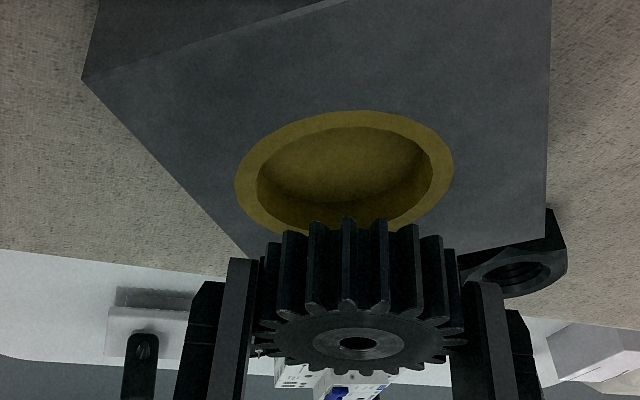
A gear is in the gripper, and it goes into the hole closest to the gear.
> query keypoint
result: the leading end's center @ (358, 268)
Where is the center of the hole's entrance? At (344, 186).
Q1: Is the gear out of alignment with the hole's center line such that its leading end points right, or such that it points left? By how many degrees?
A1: right, 6.4 degrees

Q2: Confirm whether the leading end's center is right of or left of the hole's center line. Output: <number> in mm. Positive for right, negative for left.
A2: 1.1

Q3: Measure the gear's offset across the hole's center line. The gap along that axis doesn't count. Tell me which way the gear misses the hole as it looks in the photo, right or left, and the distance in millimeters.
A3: Right, 1.1 millimeters

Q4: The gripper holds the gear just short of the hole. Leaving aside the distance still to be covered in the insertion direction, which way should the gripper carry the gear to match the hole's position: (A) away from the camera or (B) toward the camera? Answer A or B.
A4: A

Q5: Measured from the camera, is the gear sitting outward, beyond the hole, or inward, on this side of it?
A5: Inward
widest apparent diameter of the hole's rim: 179 px
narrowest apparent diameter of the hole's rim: 104 px
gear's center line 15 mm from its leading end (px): (358, 323)
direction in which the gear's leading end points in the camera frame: [0.04, -0.83, 0.56]
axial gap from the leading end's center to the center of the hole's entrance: 27.6 mm
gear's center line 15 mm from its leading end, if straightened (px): (365, 323)
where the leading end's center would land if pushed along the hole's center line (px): (347, 181)
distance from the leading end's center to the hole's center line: 2.4 mm
